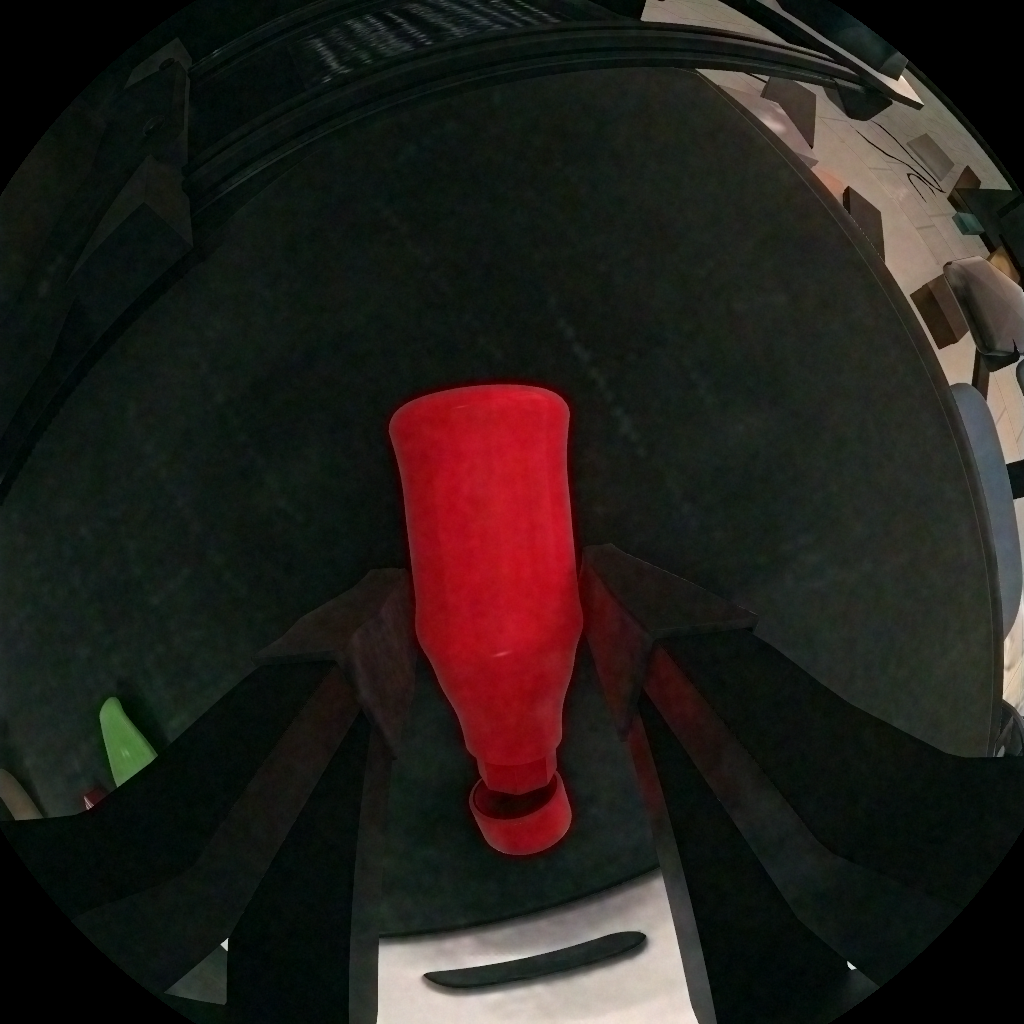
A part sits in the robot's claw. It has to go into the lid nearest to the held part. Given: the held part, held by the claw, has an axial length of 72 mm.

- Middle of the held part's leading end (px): [517, 770]
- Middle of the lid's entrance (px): [514, 789]
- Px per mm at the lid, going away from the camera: 2.9
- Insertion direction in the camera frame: [0.25, 0.97, 0.07]
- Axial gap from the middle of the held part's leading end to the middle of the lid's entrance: 5.2 mm
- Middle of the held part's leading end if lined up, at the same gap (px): [508, 772]
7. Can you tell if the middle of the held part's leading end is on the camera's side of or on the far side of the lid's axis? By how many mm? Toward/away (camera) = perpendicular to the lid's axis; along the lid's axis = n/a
Camera's side, 0.5 mm
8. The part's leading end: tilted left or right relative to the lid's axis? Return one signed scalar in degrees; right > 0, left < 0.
-9
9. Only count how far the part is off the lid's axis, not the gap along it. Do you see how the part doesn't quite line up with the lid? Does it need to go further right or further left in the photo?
It needs to go further left.
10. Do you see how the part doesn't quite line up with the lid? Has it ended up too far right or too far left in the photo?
It's ended up too far right.
